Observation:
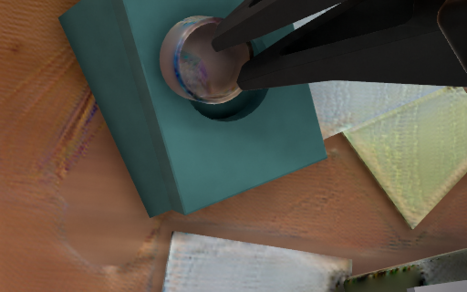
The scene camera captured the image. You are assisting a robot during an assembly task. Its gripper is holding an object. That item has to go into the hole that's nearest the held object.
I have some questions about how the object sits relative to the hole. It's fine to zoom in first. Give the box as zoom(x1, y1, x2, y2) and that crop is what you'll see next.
zoom(80, 0, 360, 280)
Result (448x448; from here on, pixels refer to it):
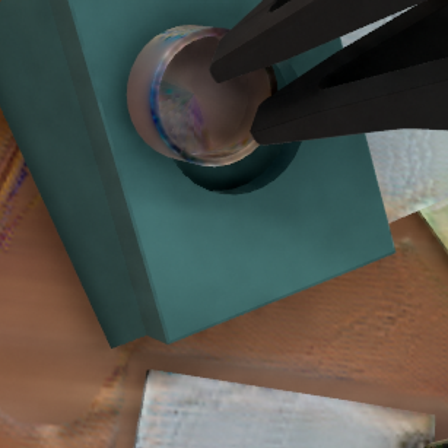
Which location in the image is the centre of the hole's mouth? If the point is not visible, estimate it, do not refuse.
[235, 116]
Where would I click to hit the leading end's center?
[189, 92]
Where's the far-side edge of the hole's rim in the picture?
[305, 128]
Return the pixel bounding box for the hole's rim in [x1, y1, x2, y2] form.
[163, 37, 305, 194]
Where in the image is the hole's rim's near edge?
[163, 103]
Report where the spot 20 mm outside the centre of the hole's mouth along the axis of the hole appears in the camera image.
[278, 124]
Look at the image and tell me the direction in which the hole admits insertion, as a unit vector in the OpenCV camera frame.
[-0.42, -0.13, 0.90]
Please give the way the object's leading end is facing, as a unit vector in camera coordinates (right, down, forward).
[-0.41, -0.13, 0.90]
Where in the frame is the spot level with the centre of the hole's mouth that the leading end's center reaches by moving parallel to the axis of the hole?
[178, 91]
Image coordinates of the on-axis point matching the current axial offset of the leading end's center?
[247, 118]
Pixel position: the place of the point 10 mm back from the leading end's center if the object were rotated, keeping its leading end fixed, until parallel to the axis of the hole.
[210, 96]
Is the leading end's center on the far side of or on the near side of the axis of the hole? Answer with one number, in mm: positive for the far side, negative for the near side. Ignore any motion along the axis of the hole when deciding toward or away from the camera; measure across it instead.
-13.3
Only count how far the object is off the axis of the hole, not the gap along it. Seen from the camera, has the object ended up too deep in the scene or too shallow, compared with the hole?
Too shallow
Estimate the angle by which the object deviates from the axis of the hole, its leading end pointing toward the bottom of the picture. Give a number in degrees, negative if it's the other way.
0
